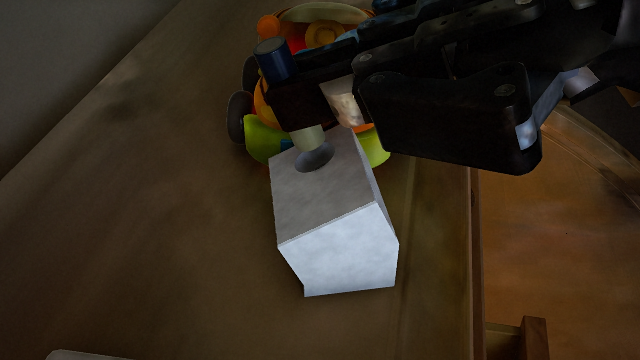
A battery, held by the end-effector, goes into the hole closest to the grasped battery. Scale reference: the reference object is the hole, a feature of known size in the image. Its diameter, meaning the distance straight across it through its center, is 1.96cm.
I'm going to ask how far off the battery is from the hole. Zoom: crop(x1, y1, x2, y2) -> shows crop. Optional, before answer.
crop(250, 50, 440, 240)
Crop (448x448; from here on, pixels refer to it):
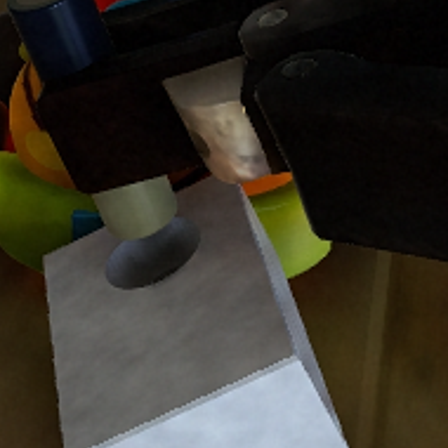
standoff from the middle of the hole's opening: 0.25 cm
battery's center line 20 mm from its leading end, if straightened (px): (96, 138)
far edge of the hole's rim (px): (139, 229)
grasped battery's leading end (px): (144, 221)
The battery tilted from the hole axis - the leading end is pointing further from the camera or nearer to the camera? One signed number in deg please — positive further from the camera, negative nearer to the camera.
3.5
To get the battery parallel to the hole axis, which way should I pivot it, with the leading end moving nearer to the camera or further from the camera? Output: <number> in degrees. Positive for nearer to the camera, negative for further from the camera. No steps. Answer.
3.5
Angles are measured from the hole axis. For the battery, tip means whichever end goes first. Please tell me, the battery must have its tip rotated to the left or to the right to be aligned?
To the right.
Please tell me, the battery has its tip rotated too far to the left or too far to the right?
Too far to the left.
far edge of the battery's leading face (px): (134, 204)
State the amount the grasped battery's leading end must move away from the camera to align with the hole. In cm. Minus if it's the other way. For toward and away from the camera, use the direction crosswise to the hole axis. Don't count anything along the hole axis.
-0.69
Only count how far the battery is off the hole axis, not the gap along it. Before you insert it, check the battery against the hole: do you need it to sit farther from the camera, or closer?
Closer
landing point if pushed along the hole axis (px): (150, 231)
